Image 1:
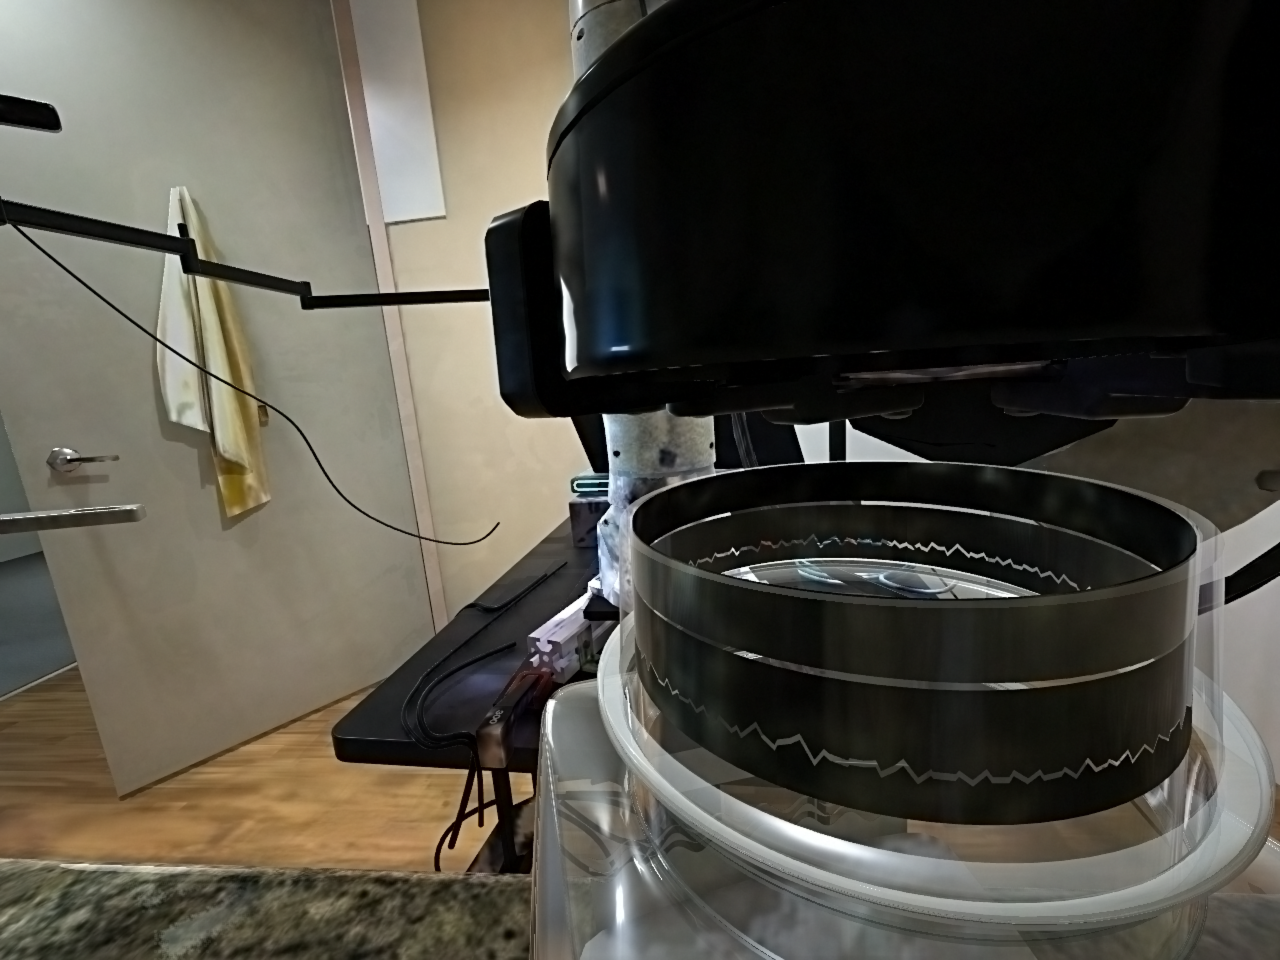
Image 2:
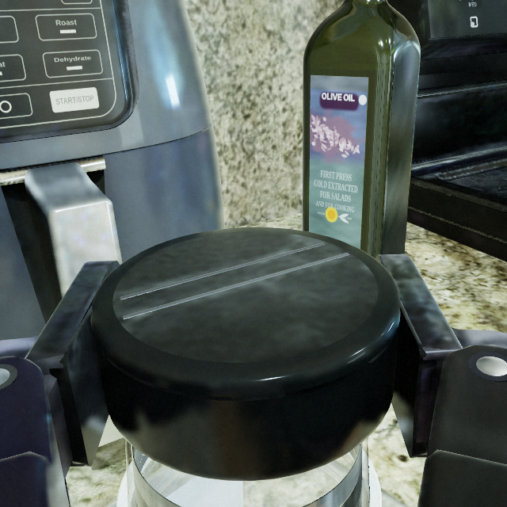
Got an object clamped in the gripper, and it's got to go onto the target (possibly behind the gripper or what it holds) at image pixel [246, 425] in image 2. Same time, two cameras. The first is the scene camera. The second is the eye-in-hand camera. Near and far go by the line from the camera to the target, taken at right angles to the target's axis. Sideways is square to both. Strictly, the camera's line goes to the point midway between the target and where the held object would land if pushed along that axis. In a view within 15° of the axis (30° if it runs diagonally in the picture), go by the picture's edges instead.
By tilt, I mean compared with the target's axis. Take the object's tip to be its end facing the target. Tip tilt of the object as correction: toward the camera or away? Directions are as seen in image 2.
As correction, the tip should be tilted 3° toward the camera.
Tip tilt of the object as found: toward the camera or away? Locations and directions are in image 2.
As found, the tip is tilted 3° away from the camera.
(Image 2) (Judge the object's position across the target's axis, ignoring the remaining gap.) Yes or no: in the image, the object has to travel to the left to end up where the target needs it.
Yes
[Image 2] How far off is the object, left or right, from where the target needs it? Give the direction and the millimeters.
1.0 mm right
